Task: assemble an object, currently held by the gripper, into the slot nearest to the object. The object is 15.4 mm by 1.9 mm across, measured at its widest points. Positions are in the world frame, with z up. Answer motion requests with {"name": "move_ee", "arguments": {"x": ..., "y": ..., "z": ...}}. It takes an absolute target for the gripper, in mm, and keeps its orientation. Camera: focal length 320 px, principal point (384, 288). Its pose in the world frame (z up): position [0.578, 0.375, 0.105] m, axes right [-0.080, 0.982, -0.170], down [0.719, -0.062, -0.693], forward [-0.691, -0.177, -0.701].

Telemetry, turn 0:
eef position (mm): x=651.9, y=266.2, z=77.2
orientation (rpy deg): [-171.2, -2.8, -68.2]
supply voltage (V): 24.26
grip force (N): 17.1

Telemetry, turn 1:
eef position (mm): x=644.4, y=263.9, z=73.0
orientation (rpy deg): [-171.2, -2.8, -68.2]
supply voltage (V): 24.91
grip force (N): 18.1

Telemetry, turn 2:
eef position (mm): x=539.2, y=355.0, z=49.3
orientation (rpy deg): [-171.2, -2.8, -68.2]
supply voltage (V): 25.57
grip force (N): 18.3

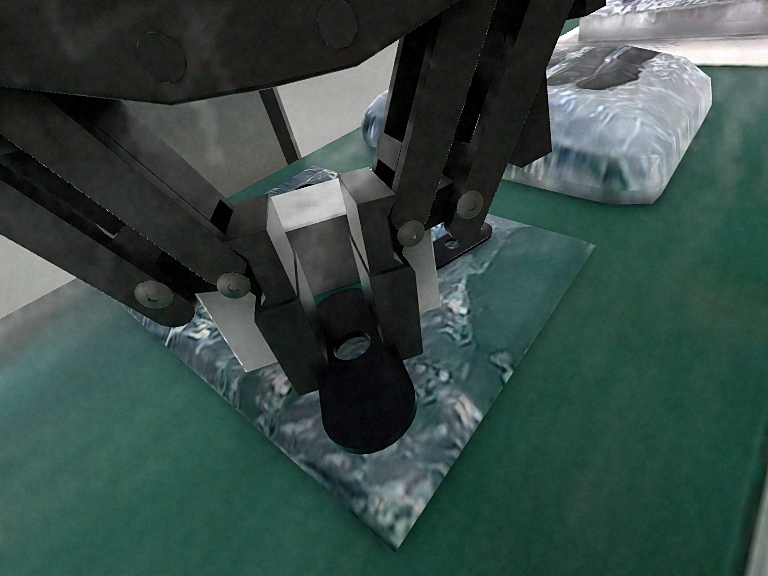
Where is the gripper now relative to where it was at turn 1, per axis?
x=-105.2, y=91.1, z=-23.7
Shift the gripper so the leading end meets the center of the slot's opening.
{"name": "move_ee", "arguments": {"x": 538.4, "y": 355.4, "z": 47.2}}
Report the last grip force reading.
18.3 N
